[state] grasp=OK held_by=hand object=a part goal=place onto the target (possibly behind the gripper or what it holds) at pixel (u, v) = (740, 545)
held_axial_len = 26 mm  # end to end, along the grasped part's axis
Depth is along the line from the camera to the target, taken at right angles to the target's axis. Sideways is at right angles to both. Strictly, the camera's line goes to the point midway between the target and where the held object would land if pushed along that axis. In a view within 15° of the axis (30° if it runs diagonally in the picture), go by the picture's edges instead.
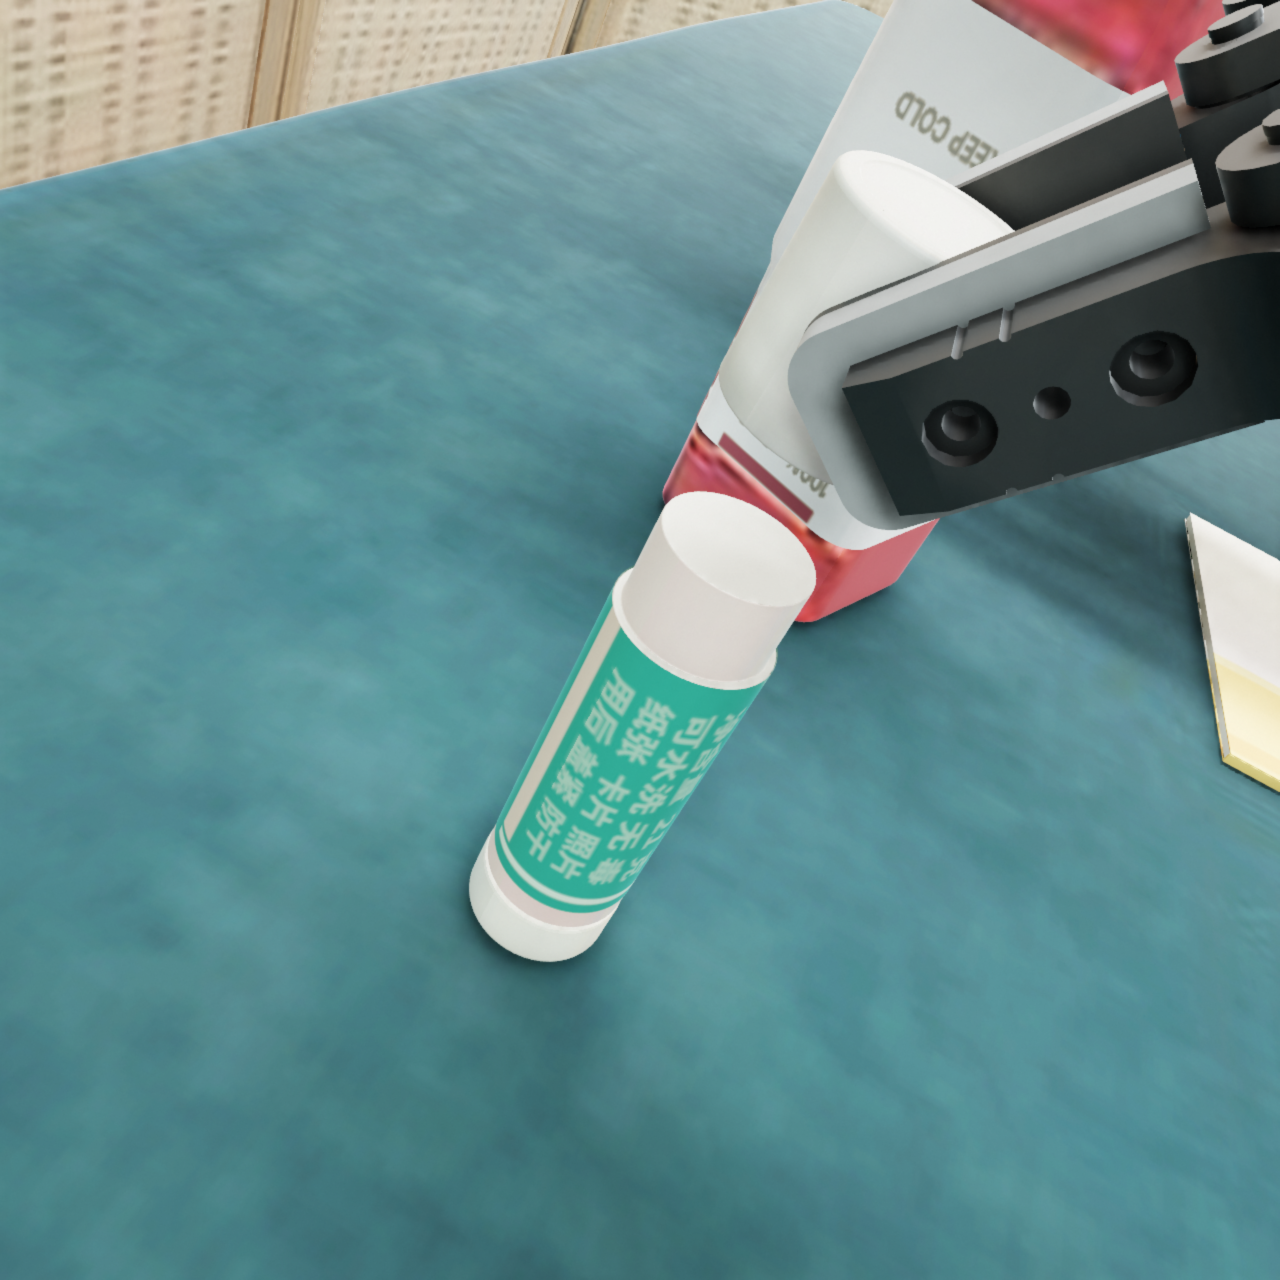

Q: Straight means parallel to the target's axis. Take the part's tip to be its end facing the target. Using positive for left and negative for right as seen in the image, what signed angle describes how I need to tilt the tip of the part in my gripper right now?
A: -3°

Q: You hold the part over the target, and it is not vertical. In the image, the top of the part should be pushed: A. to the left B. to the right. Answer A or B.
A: A

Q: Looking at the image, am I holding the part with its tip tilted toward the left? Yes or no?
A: Yes

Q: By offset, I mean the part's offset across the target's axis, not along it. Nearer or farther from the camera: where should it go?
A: farther

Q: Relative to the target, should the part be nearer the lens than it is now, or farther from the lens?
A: Farther

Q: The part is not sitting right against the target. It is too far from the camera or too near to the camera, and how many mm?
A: Too near to the camera, by 2.9 mm.
